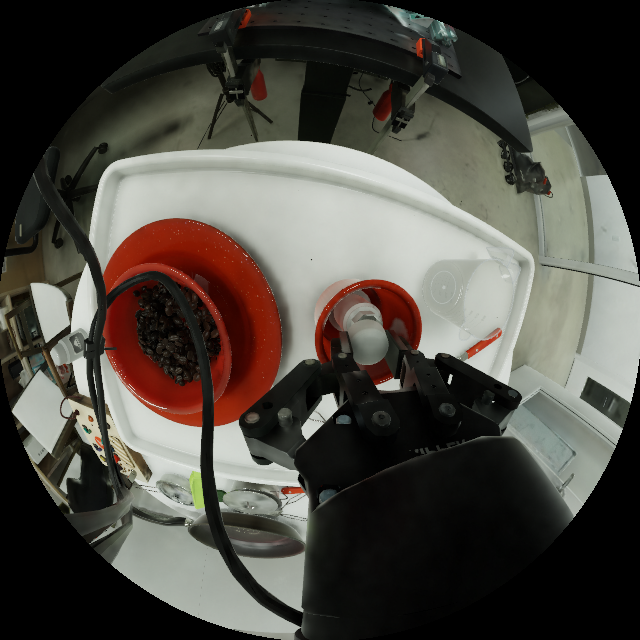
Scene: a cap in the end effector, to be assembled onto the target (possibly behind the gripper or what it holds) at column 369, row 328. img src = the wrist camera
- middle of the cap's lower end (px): (365, 338)
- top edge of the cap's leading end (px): (367, 319)
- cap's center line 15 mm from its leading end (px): (369, 348)
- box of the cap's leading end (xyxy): [344, 319, 385, 356]
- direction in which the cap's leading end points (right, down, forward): [0.01, -0.37, 0.93]
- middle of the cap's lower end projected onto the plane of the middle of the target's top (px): (360, 333)
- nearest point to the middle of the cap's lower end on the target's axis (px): (375, 334)
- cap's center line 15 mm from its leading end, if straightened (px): (371, 346)
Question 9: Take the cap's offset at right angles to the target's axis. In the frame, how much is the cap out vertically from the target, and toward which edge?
3.3 mm, toward the bottom edge
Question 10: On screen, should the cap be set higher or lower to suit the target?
higher
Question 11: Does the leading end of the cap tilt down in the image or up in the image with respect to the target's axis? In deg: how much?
up, 6 degrees
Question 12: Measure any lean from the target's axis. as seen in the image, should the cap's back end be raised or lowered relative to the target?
it should be raised.
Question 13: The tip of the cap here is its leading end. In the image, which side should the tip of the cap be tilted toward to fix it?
Left
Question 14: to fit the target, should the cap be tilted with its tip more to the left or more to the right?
left
